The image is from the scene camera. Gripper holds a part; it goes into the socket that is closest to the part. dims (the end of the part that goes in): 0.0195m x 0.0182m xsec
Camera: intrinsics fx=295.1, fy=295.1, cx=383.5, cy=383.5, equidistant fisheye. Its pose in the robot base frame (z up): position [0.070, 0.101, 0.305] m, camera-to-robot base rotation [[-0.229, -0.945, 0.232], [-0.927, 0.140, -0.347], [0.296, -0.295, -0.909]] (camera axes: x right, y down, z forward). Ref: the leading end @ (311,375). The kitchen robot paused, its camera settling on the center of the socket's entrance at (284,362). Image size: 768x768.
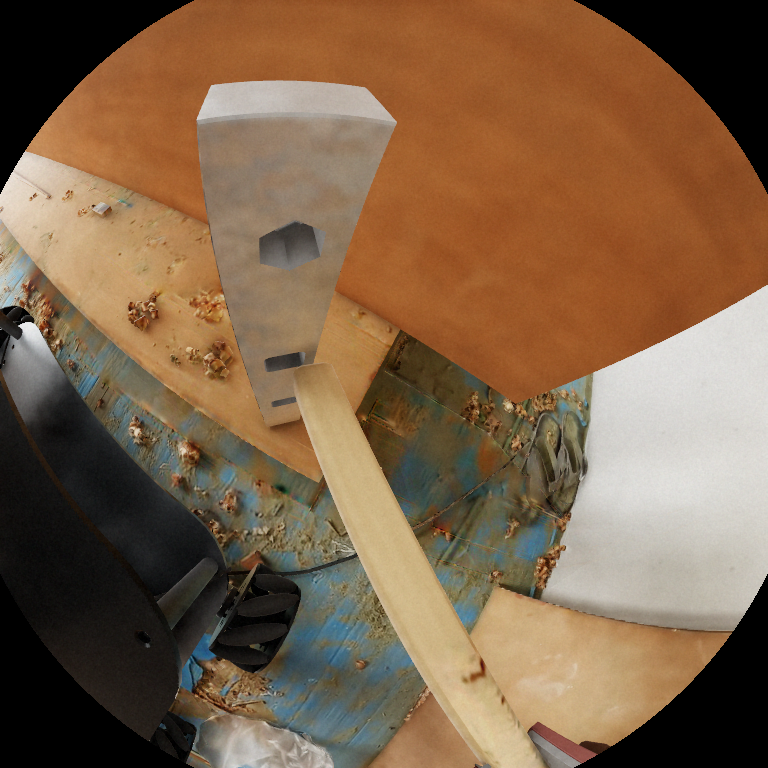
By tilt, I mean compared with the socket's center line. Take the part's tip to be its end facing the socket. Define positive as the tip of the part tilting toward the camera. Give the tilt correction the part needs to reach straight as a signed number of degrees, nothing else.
27
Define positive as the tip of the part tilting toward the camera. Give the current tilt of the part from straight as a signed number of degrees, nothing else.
-27
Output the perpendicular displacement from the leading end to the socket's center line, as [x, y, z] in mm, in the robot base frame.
[-0.8, 11.4, 0.6]
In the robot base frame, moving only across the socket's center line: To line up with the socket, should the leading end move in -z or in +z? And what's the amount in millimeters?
+z, 0.6 mm
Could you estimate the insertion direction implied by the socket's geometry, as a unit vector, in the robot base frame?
[1.00, 0.07, 0.00]
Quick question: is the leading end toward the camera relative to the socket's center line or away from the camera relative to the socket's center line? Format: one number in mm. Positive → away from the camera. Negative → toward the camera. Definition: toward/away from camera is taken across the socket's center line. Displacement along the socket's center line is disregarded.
1.7
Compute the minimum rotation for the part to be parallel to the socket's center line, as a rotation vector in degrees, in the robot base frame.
[2, -27, -1]
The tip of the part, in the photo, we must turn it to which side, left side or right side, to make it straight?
right
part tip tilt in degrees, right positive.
-4
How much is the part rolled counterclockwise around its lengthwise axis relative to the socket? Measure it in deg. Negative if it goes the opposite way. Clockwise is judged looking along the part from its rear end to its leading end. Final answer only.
-3
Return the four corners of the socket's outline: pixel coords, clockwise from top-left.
(263,358), (306,350), (303,365), (265,373)
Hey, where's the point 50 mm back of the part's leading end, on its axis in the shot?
(347,463)
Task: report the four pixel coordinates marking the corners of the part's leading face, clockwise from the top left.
(293,365), (330,359), (327,384), (294,390)
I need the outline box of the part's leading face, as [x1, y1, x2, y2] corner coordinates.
[293, 359, 330, 390]
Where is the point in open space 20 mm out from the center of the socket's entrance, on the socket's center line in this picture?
(293,401)
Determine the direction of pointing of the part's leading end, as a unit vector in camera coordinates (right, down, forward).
[-0.42, -0.69, 0.58]
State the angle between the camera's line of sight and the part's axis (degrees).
46 degrees
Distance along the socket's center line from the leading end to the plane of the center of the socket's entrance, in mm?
9.2 mm
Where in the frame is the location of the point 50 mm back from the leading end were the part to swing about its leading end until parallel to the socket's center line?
(339,476)
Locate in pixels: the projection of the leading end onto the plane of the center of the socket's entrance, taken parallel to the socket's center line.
(307,358)
